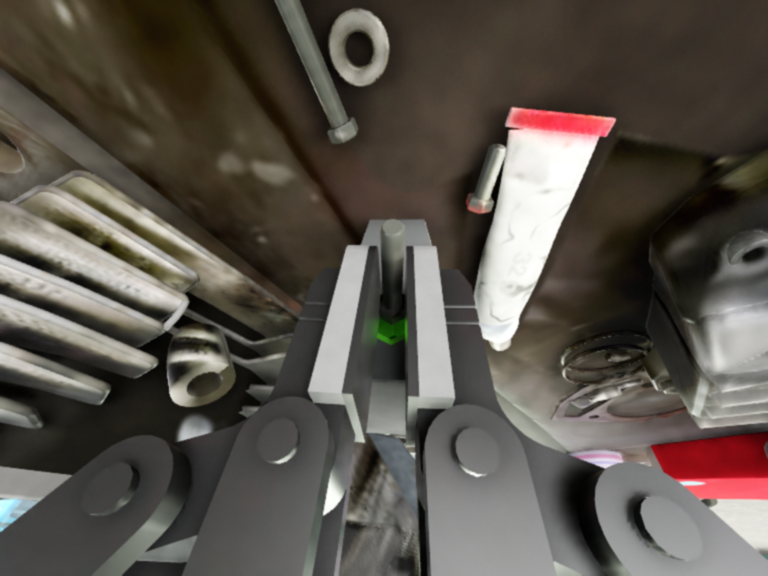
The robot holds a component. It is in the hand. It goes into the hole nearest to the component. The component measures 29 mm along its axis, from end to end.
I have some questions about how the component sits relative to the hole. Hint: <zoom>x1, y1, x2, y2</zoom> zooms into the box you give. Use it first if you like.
<zoom>290, 190, 510, 410</zoom>
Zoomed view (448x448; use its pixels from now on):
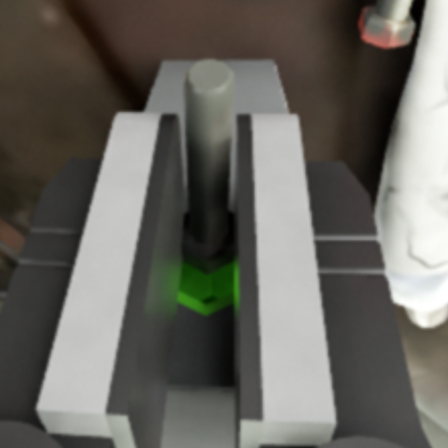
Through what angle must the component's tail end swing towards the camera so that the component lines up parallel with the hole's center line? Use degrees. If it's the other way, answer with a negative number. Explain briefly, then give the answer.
If it were straight, the component would be seen about 38° from end-on
It's seen about 33° from end-on
Its tail end leans 38 - 33 = 5° towards the camera, so its leading end points away from the camera
Final answer: -5
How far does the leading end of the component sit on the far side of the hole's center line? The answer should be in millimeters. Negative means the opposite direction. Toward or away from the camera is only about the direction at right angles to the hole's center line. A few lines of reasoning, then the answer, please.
Leading end at [208, 247], hole at [208, 263]
Gap along the axis ≈ 0.9 mm
Pushed straight in, it lands at [208, 251]
Its miss has a component of 11.9 px away from the camera
Scale that way ≈ 5.89 px/mm
Offset = 11.9 / 5.89 = 2.0 mm
Final answer: 2.0
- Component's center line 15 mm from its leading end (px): [206, 176]
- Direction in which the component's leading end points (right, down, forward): [0.04, 0.61, 0.79]
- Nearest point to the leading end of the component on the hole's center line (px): [208, 258]
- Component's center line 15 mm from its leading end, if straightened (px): [205, 168]
